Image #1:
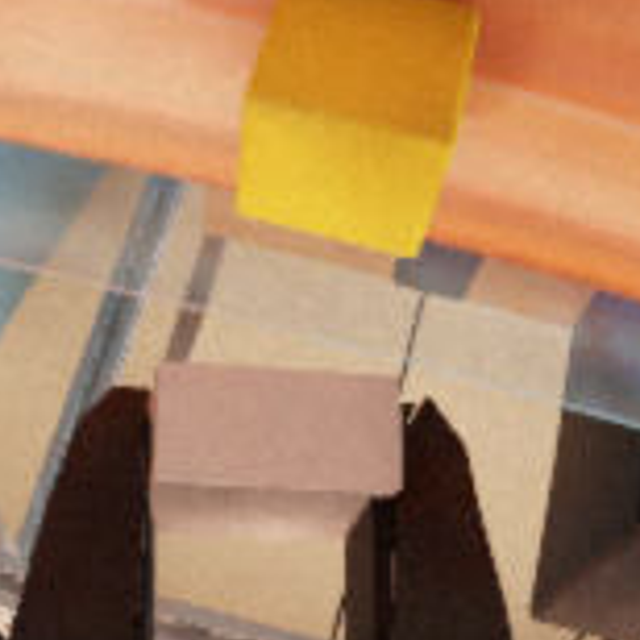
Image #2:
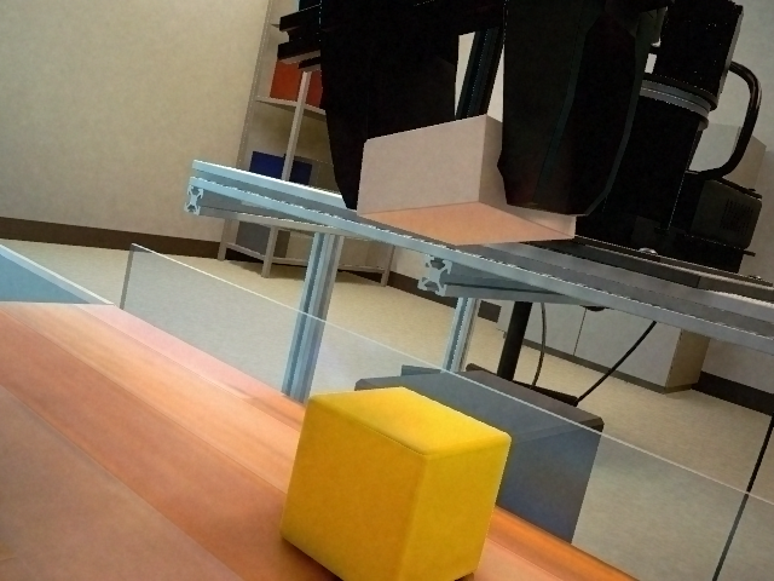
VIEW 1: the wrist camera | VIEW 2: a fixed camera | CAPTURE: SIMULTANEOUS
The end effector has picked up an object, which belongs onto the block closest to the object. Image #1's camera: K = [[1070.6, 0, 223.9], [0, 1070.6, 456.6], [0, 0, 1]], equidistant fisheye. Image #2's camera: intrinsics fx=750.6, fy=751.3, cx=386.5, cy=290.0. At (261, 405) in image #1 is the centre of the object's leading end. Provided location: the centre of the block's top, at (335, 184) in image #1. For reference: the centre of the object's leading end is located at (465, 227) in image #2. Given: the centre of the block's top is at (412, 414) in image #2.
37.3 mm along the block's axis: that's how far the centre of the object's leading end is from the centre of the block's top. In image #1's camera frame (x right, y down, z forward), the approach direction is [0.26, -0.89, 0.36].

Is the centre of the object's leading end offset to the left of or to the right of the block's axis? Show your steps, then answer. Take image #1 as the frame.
Leading end at (261, 405), block at (335, 184)
Gap along the axis ≈ 37.3 mm
Pushed straight on, it lands at (324, 181)
Its miss has a component of 12.0 px left
Scale that way ≈ 6.9 px/mm
Offset = 12.0 / 6.9 = 1.7 mm
=> left
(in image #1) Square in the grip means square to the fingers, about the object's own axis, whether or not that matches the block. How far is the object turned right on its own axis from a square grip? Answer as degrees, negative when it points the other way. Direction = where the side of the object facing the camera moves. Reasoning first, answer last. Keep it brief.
Across its leading end, its midline runs from (149, 398) to (369, 412)
Square in the fingers, that would run from (149, 402) to (371, 409)
So it's rolled about 6° right
=> 6
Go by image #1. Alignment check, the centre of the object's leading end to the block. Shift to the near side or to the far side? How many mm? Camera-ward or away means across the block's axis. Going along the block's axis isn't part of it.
0.0 mm
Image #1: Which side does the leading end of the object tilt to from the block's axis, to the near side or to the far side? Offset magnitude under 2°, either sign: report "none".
near side
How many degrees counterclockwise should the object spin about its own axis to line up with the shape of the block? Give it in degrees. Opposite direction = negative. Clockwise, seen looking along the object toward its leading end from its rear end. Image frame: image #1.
6
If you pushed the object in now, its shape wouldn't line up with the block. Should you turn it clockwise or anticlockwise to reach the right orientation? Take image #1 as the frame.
Turn it anticlockwise.
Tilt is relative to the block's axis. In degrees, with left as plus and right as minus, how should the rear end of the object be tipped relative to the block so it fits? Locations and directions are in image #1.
+14°
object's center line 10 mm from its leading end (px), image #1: (260, 481)
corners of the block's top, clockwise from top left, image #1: (241, 94), (456, 147), (416, 263), (232, 217)
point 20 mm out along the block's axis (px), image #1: (304, 297)
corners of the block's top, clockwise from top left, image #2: (305, 393), (402, 384), (516, 435), (425, 454)
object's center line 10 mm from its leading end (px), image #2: (470, 174)
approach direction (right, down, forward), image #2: [-0.22, 0.97, 0.13]
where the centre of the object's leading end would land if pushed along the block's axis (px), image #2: (418, 417)
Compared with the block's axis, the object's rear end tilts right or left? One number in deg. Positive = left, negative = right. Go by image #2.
8
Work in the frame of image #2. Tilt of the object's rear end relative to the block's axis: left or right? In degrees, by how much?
8° left
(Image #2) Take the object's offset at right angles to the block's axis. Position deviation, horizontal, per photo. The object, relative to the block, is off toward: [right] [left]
Right
